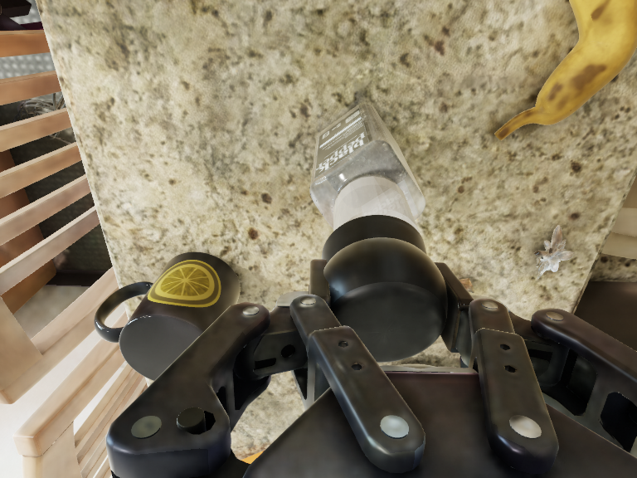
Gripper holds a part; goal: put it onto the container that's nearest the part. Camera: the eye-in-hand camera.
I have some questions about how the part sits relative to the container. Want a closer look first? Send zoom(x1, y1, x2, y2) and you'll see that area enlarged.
zoom(300, 170, 510, 380)
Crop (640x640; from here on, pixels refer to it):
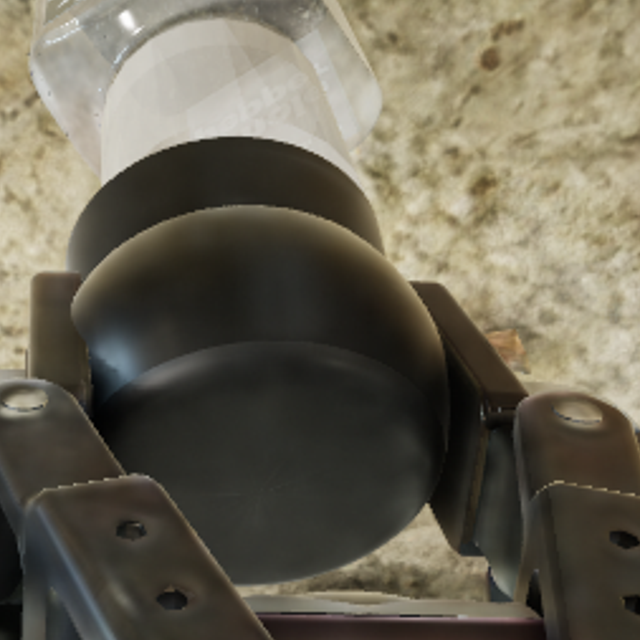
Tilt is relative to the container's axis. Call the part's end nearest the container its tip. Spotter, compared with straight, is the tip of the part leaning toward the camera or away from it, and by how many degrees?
Toward the camera, 9°
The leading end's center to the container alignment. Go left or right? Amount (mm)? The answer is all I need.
right, 3 mm
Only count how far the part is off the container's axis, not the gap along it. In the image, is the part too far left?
Yes
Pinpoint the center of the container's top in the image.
[235, 238]
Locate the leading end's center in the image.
[221, 263]
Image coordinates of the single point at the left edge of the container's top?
[103, 261]
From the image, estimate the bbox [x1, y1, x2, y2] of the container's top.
[102, 118, 371, 346]
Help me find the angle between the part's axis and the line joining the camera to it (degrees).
42°
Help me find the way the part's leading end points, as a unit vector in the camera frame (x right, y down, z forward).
[0.00, -0.62, 0.78]
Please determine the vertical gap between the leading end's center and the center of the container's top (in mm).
6 mm
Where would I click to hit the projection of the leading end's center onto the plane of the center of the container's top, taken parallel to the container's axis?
[218, 242]
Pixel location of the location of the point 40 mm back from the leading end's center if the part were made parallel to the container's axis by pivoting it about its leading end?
[250, 437]
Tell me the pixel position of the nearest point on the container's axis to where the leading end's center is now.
[239, 259]
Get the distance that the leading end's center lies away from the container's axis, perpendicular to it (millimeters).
3 mm
